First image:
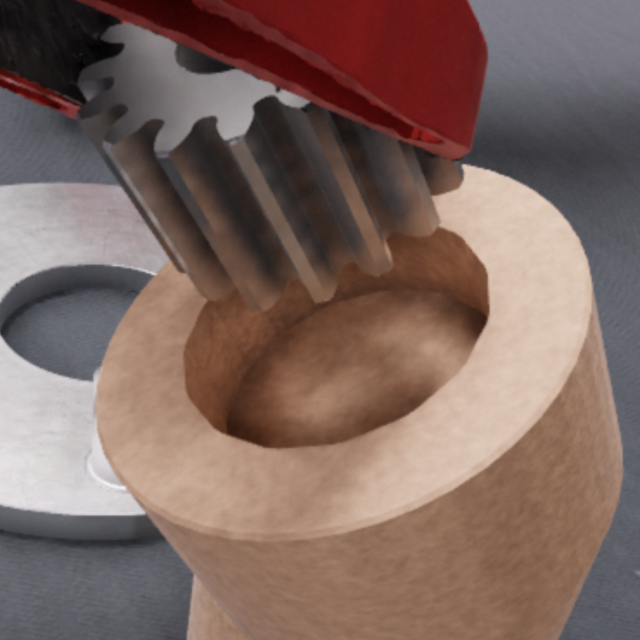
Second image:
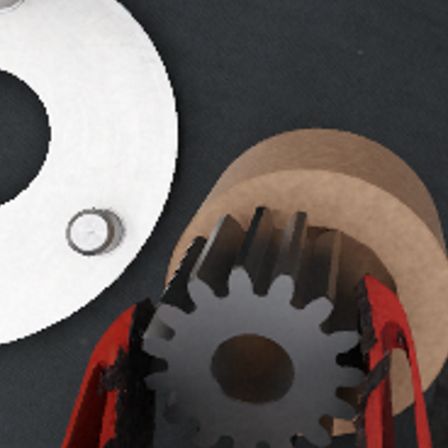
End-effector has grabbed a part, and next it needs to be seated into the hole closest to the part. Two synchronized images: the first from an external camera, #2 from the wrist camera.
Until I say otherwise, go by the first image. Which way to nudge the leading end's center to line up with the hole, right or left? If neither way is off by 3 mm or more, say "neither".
Left
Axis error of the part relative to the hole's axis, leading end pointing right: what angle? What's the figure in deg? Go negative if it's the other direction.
3
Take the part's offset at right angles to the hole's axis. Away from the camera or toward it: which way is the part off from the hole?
away
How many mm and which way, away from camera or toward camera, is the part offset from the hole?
11.7 mm away from the camera.
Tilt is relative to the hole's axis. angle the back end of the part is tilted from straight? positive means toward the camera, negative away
+2°
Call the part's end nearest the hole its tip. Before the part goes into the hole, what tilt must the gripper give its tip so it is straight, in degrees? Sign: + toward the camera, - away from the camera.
+2°
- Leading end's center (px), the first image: (316, 195)
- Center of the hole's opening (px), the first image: (333, 321)
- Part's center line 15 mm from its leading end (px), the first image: (272, 105)
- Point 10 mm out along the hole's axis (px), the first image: (308, 267)
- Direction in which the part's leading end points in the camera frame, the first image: [0.28, 0.57, 0.77]
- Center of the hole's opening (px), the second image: (308, 310)
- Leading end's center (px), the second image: (273, 293)
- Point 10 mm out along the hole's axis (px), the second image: (304, 333)
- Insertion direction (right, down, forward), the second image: [0.07, -0.21, 0.97]
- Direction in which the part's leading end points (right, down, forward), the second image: [0.08, -0.27, 0.96]
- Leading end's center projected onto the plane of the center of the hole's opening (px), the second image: (280, 268)
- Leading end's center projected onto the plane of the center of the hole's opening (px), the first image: (342, 259)
